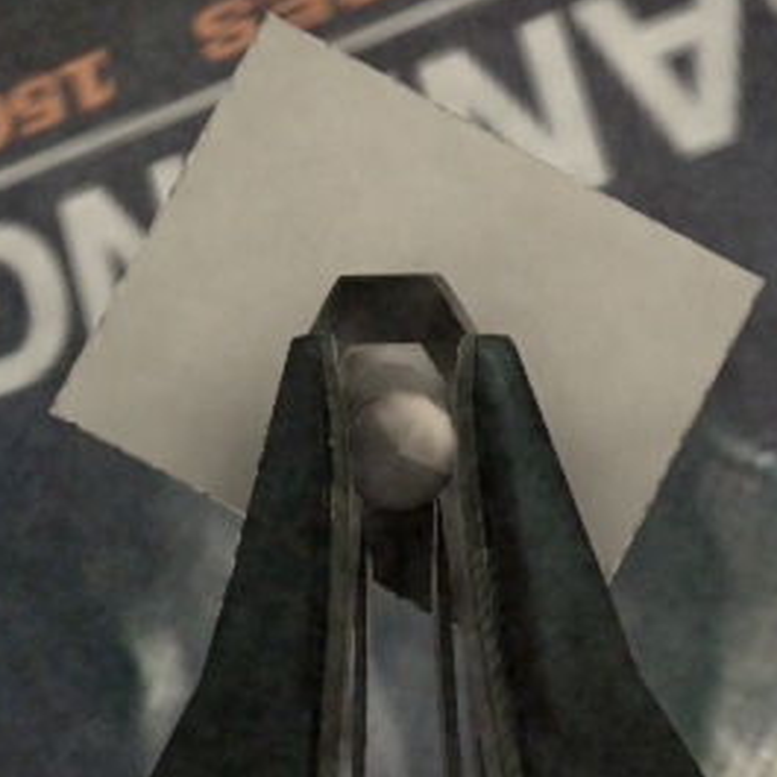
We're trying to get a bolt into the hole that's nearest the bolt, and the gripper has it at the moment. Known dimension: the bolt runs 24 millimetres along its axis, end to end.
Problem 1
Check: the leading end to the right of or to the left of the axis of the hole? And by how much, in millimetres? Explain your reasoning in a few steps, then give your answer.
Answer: Leading end at x=385, y=402, hole at x=394, y=361
Gap along the axis ≈ 0.6 mm
Pushed straight in, it lands at x=385, y=402
Its miss has a component of 9.3 px left
Scale that way ≈ 11.58 px/mm
Offset = 9.3 / 11.58 = 0.8 mm
Answer: 0.8 mm left
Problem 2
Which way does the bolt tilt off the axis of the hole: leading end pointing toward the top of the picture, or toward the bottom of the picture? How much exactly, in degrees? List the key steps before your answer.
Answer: Leading end at x=385, y=402
20 mm back along its center line: x=399, y=445
If it were straight, that would be at x=399, y=419
The difference has a component of 25.6 px toward the bottom of the picture
At about 13.42 px/mm, that's 25.6 / 13.42 = 1.9 mm
Its rear end leans asin(1.9 / 20) = 5° that way, so its leading end points toward the top of the picture
Answer: 5 deg up
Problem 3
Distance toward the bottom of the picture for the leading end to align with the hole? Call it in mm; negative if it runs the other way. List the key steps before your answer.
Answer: Leading end at x=385, y=402, hole at x=394, y=361
Gap along the axis ≈ 0.6 mm
Pushed straight in, it lands at x=385, y=402
Its miss has a component of 40.9 px toward the bottom of the picture
Scale that way ≈ 11.66 px/mm
Offset = 40.9 / 11.66 = 3.5 mm
Answer: -3.5
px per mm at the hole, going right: 11.6
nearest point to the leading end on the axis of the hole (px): x=395, y=361
